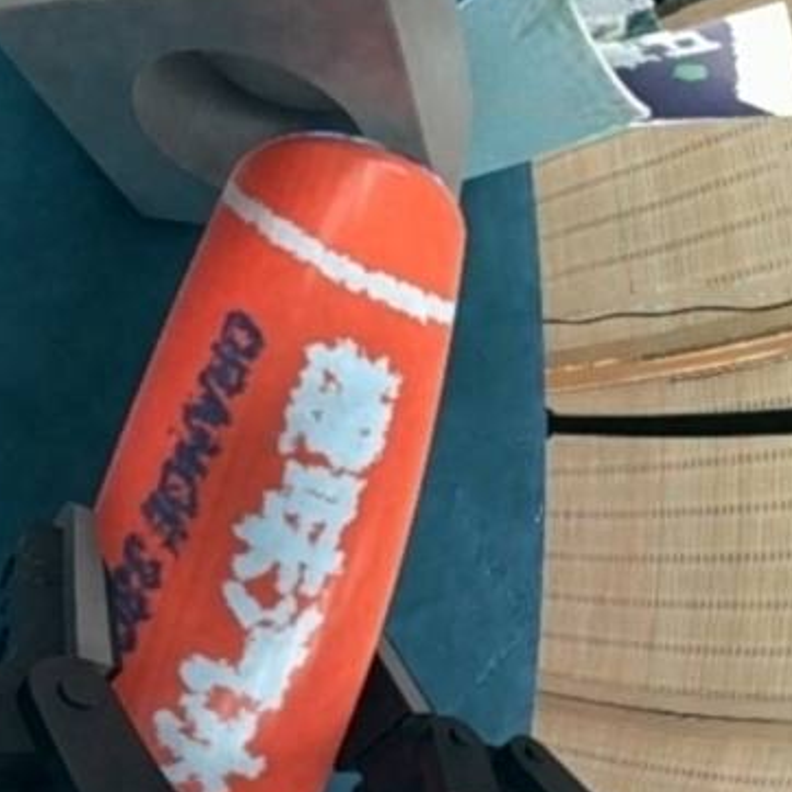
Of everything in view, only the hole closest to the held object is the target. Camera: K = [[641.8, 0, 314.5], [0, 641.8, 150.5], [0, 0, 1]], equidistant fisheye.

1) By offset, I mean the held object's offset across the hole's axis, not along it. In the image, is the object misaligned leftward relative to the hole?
No
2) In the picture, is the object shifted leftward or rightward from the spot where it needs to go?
It's shifted rightward.
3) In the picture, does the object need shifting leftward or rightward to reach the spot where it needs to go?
It needs shifting leftward.
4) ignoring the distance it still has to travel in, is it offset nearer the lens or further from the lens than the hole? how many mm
further from the lens, 4.8 mm
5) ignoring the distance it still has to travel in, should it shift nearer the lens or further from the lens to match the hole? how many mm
nearer the lens, 4.8 mm
